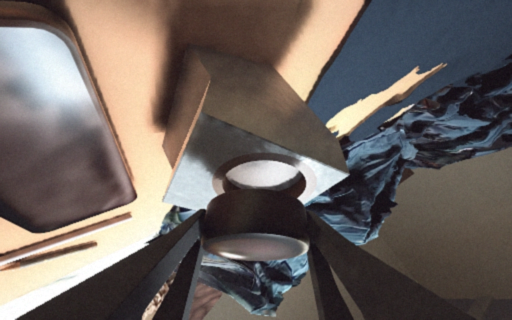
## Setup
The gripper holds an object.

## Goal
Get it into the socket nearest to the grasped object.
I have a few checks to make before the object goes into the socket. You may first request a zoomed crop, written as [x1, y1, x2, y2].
[160, 90, 370, 300]
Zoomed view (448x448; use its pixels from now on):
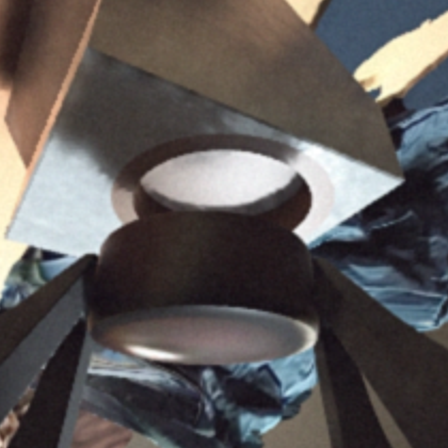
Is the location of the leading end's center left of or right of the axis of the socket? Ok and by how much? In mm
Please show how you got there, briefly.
Leading end at (205, 259), socket at (221, 207)
Gap along the axis ≈ 22.0 mm
Pushed straight in, it lands at (206, 190)
Its miss has a component of 15.8 px left
Scale that way ≈ 3.33 px/mm
Offset = 15.8 / 3.33 = 4.7 mm
Answer: 4.7 mm left
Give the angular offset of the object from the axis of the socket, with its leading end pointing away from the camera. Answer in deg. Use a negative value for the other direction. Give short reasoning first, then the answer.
If it were straight, the object would be seen about 64° from end-on
It's seen about 67° from end-on
Its tail end leans 67 - 64 = 3° away from the camera, so its leading end points towards the camera
Answer: -3
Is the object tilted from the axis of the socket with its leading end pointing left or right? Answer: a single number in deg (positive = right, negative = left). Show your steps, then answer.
Leading end at (205, 259)
20 mm back along its center line: (203, 341)
If it were straight, that would be at (203, 339)
The difference has a component of 0.5 px left
At about 4.3 px/mm, that's 0.5 / 4.3 = 0.1 mm
Its tail end leans asin(0.1 / 20) = 0° that way
Answer: 0
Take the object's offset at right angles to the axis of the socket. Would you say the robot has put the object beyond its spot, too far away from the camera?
No
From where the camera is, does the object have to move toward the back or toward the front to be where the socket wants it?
back
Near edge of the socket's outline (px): (223, 150)
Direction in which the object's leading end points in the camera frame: [0.02, -0.80, 0.60]
